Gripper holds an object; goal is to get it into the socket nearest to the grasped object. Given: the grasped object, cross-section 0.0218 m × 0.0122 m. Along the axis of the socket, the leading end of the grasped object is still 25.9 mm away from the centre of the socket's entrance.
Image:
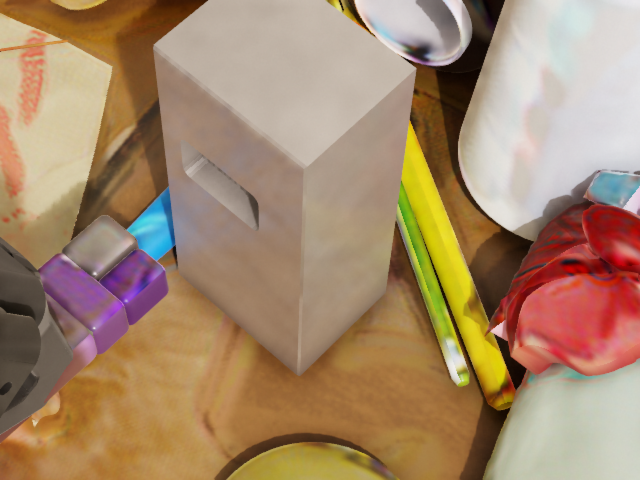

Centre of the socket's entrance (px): [219, 185]
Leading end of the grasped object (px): [139, 249]
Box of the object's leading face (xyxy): [105, 212, 173, 284]
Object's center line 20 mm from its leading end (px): [74, 306]
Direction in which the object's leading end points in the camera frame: [0.67, -0.63, 0.39]
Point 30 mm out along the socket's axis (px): [127, 267]
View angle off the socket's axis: 69 deg
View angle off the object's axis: 73 deg
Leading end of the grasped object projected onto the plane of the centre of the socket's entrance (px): [219, 178]
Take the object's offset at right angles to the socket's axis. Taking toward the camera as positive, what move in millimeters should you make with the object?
-2.9 mm
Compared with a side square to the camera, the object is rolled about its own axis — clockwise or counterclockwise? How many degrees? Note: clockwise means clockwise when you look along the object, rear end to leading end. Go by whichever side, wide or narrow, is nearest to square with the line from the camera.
Counterclockwise, 28 deg
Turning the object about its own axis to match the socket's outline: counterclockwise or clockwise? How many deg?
Clockwise, 3 deg
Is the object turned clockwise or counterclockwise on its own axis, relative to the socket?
Counterclockwise
